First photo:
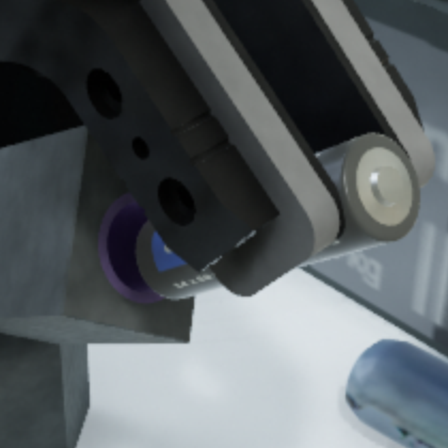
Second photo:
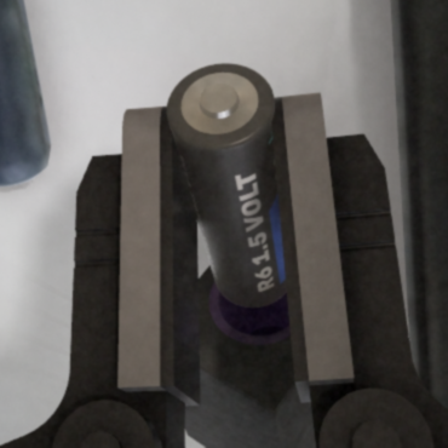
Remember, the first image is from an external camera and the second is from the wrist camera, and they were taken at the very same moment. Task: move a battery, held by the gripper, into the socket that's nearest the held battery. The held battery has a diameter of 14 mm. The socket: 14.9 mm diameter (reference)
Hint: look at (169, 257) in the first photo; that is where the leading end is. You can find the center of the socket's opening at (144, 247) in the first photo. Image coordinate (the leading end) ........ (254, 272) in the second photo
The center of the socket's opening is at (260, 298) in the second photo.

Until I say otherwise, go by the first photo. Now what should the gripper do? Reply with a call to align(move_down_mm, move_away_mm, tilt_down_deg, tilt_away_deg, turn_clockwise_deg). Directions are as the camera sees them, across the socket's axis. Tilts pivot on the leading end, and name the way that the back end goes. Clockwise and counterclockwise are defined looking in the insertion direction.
align(-2.1, -1.3, 7, 3, 0)
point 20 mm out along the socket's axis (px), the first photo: (225, 237)
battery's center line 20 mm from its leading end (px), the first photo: (246, 232)
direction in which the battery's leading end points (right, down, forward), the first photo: [-0.60, 0.10, 0.79]
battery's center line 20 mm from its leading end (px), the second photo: (242, 214)
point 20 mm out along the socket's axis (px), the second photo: (247, 229)
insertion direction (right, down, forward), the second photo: [0.17, 0.67, 0.73]
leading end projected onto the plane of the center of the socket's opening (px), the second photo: (257, 287)
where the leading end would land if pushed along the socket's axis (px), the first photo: (151, 259)

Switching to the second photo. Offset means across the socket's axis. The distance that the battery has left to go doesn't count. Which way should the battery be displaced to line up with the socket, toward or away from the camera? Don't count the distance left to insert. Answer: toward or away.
toward

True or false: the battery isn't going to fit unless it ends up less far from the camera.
True
